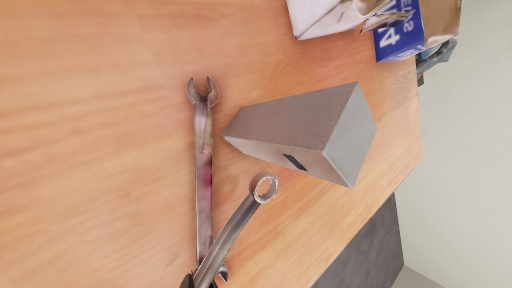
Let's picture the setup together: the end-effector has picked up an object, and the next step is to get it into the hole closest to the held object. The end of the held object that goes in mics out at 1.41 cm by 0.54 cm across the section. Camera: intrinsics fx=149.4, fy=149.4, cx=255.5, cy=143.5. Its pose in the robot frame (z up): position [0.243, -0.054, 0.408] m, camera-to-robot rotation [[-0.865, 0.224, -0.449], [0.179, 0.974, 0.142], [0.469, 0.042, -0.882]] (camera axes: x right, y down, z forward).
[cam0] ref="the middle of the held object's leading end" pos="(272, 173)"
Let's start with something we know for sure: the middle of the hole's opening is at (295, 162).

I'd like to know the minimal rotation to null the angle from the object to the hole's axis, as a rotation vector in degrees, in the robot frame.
[3, -4, -3]
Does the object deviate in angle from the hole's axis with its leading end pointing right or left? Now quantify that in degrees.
0.6 degrees right
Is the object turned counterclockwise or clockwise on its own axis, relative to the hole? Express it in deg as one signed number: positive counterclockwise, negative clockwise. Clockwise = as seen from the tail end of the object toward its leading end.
-2.3
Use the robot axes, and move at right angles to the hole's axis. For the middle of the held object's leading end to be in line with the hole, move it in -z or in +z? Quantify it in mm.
1 mm -z
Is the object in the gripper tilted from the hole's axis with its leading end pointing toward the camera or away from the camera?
toward
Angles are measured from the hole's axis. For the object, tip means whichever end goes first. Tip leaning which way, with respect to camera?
Toward the camera.
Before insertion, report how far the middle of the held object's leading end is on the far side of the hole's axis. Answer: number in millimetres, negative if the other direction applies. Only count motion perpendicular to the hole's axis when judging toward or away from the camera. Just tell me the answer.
-7
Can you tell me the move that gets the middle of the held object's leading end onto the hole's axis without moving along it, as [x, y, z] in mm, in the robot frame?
[-6.6, 7.3, -0.9]
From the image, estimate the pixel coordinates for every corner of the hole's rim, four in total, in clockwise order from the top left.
(281, 153), (292, 155), (309, 172), (298, 168)
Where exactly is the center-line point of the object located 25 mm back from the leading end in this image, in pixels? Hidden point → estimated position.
(243, 223)
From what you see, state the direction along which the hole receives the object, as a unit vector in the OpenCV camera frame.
[0.52, -0.82, 0.24]
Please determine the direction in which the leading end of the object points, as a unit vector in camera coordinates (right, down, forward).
[0.52, -0.84, 0.13]
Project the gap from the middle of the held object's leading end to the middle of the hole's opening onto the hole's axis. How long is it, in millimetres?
12 mm
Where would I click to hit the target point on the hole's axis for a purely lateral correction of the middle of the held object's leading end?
(284, 182)
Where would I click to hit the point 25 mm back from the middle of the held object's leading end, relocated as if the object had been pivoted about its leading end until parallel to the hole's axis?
(242, 225)
